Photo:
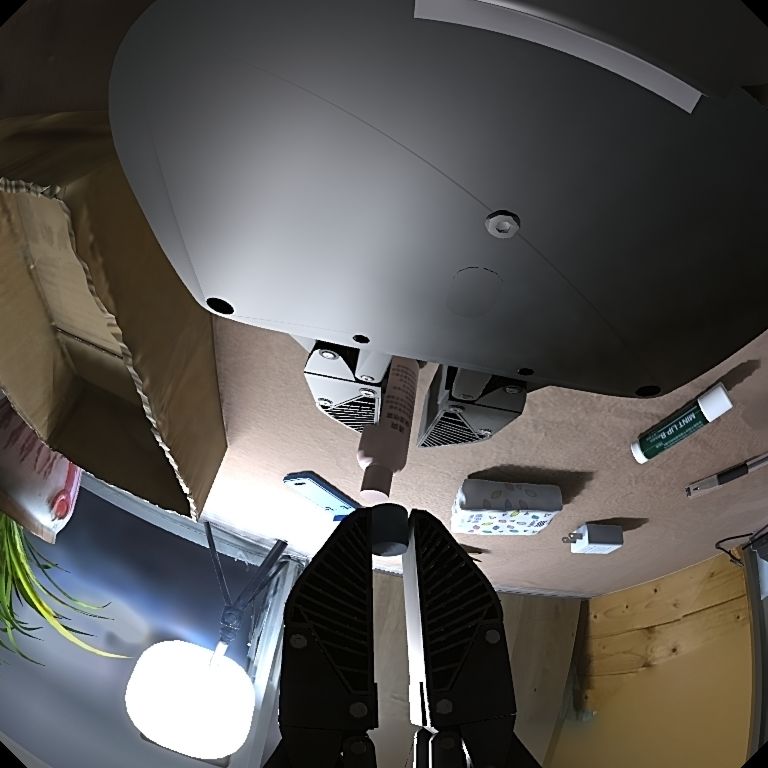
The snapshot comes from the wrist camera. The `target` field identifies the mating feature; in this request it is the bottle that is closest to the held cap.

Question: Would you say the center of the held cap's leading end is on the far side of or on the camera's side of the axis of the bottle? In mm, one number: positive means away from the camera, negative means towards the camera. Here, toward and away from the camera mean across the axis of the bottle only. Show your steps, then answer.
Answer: Leading end at [387, 512], bottle at [374, 496]
Gap along the axis ≈ 8.1 mm
Pushed straight on, it lands at [390, 492]
Its miss has a component of 6.5 px towards the camera
Scale that way ≈ 1.04 px/mm
Offset = 6.5 / 1.04 = 6.2 mm
Final answer: -6.2
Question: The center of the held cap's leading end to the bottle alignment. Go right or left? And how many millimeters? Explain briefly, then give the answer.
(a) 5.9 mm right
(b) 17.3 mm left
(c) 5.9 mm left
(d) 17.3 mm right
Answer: Leading end at [387, 512], bottle at [374, 496]
Gap along the axis ≈ 8.1 mm
Pushed straight on, it lands at [390, 492]
Its miss has a component of 15.4 px right
Scale that way ≈ 2.62 px/mm
Offset = 15.4 / 2.62 = 5.9 mm
Final answer: c
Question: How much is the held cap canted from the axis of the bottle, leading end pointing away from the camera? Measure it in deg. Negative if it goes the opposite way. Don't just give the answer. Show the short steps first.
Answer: If it were straight, the held cap would be seen about 69° from end-on
It's seen about 61° from end-on
Its rear end leans 69 - 61 = 8° towards the camera, so its leading end points away from the camera
Final answer: 8
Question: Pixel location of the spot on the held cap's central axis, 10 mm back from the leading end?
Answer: [388, 536]
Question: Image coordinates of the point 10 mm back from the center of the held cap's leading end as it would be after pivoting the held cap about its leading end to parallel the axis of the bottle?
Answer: [382, 537]
